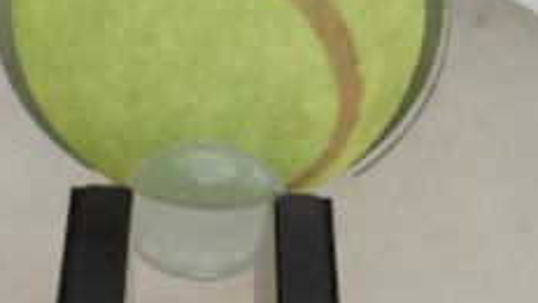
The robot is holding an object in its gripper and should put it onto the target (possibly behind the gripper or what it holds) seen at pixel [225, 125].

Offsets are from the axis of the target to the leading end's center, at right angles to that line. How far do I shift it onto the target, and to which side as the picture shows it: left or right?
2.9 mm to the right
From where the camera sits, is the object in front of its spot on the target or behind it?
behind
